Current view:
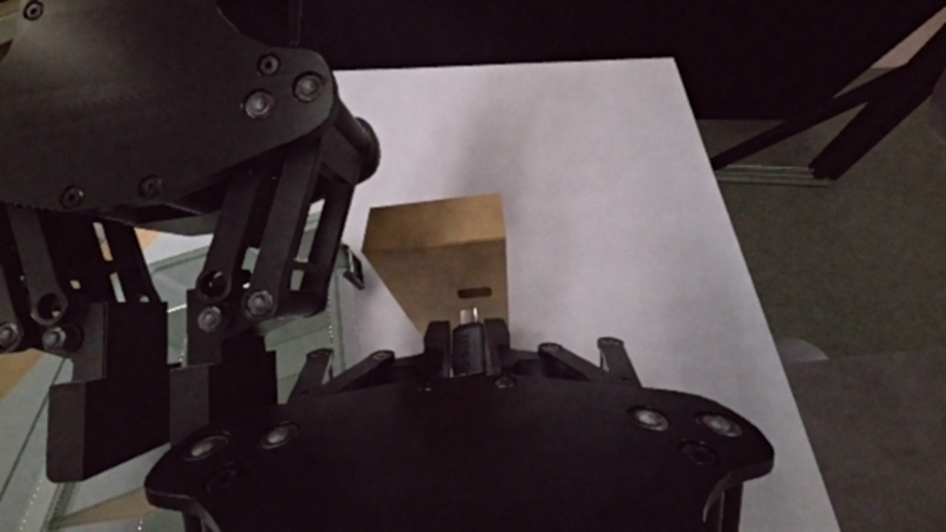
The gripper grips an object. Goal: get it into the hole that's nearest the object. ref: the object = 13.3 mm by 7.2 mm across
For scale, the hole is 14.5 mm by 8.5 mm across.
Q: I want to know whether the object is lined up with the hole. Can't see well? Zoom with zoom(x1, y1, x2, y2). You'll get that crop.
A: zoom(410, 270, 570, 430)
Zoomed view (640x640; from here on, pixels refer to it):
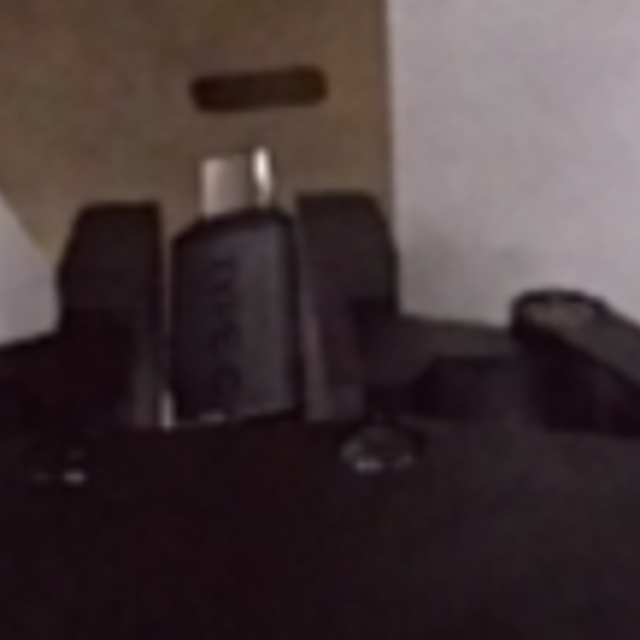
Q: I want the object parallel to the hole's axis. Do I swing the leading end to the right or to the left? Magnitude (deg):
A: 0°
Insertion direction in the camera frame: [-0.04, -0.83, 0.56]
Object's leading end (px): [235, 156]
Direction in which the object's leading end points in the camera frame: [-0.04, -0.83, 0.56]
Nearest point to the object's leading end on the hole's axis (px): [262, 158]
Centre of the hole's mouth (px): [258, 91]
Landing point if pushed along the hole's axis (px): [233, 89]
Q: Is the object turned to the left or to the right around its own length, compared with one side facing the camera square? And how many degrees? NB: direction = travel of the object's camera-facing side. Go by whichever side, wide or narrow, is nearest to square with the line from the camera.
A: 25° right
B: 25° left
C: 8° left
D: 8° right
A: B
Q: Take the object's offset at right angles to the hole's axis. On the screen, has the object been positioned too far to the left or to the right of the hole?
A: It has been positioned too far to the left.
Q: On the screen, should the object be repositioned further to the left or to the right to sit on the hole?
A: It should be repositioned further to the right.
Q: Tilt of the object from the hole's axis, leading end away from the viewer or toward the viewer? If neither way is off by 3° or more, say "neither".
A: neither
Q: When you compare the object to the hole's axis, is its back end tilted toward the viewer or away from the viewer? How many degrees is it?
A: 0°
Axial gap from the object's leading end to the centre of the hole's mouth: 7.7 mm
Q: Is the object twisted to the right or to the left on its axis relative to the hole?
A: Left
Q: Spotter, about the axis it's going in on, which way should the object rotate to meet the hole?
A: Clockwise
